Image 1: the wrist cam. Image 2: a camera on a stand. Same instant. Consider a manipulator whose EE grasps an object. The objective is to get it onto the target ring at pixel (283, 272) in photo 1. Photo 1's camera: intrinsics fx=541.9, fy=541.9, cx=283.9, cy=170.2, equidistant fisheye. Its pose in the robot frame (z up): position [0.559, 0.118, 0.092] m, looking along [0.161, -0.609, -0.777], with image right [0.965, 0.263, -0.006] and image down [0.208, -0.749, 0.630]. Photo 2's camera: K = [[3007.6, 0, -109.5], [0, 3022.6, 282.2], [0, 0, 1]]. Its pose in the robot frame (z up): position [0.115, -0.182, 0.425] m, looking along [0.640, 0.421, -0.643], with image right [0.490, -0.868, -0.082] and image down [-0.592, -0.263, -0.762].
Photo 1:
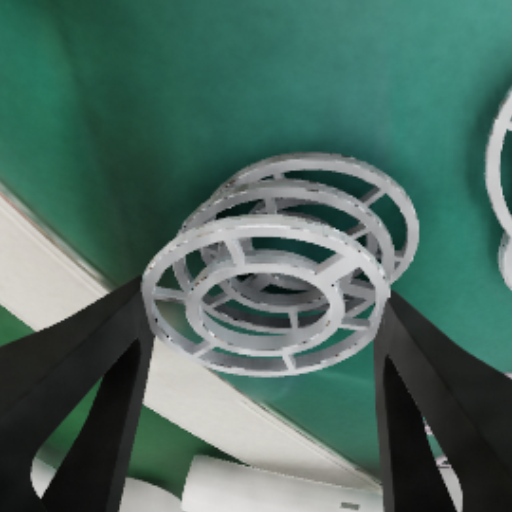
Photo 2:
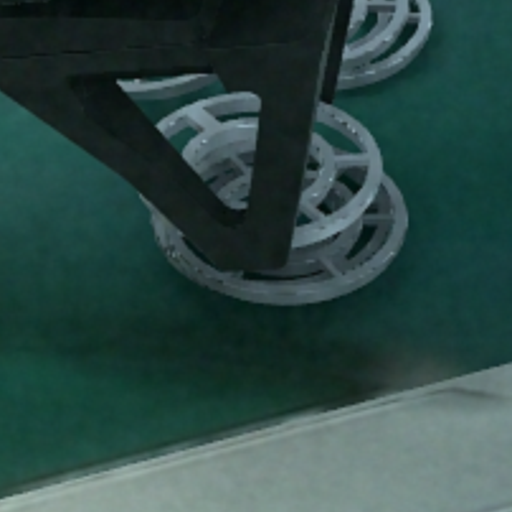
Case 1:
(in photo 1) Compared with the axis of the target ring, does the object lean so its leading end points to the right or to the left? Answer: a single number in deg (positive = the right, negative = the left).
-1
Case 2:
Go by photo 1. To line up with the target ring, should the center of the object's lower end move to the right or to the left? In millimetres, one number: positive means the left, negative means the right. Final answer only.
-4.0
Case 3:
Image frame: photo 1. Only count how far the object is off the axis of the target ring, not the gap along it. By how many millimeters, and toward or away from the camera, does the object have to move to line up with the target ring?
5.2 mm away from the camera.
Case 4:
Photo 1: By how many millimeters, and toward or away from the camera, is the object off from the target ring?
5.2 mm toward the camera.
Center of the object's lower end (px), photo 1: (265, 298)
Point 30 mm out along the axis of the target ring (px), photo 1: (282, 384)
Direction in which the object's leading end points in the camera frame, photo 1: [-0.02, -0.63, 0.78]
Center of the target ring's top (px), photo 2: (284, 214)
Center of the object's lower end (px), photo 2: (257, 179)
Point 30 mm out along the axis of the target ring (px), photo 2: (284, 103)
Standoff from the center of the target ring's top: 12.1 mm
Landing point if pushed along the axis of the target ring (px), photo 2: (257, 223)
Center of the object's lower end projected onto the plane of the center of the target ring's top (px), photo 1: (266, 257)
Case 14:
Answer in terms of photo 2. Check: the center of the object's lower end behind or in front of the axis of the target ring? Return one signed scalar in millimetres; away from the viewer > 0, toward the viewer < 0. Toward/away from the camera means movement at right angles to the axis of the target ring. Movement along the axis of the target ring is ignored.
-3.0
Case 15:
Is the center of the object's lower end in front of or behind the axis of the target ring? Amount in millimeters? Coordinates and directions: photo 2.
3.0 mm in front
